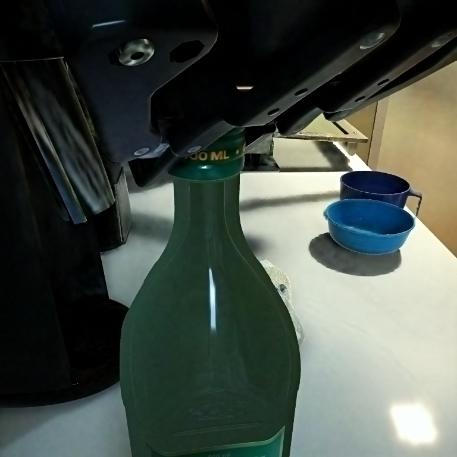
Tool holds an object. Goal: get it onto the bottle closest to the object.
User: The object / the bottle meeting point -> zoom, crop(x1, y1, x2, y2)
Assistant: crop(130, 80, 290, 240)
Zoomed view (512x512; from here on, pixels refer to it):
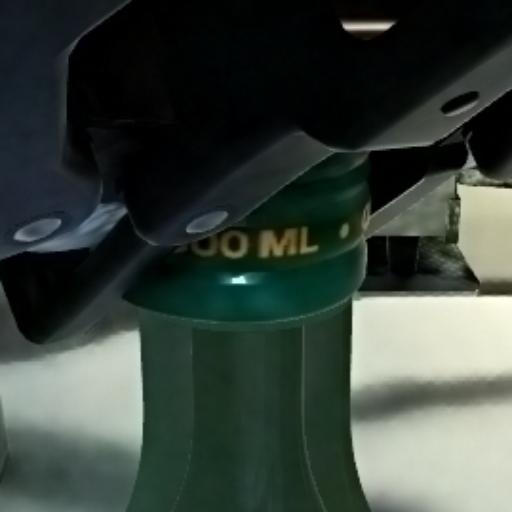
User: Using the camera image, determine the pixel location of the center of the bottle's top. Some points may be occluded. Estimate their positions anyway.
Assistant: (245, 293)
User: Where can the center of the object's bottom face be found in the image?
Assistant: (229, 276)
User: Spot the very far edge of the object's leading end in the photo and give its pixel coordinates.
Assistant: (229, 232)
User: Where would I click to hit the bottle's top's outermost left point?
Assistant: (136, 294)
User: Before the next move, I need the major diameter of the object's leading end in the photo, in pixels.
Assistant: 270
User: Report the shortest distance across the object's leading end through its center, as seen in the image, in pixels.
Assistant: 96
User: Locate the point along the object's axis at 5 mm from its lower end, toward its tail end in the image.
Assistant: (230, 234)
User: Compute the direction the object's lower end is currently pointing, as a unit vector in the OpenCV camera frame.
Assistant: [-0.05, 0.88, 0.48]
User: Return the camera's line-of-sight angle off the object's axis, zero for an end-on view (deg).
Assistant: 69
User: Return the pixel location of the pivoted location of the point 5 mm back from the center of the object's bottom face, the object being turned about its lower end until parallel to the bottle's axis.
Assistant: (229, 234)
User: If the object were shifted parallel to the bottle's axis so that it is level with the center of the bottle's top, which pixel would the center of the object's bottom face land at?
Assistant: (230, 299)
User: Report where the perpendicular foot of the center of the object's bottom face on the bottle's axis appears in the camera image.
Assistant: (245, 270)
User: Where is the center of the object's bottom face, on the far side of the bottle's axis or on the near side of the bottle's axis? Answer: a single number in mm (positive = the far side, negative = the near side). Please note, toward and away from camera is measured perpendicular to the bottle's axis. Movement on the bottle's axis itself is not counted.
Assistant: -2.0
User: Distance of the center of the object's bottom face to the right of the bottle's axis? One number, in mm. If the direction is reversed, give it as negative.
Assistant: -1.9
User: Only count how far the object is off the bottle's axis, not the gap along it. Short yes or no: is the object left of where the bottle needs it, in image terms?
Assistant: Yes
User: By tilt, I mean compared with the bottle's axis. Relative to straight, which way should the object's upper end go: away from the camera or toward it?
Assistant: Its upper end should go away from the camera.
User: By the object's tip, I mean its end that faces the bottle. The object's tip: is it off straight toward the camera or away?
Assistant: Away, by 2°.
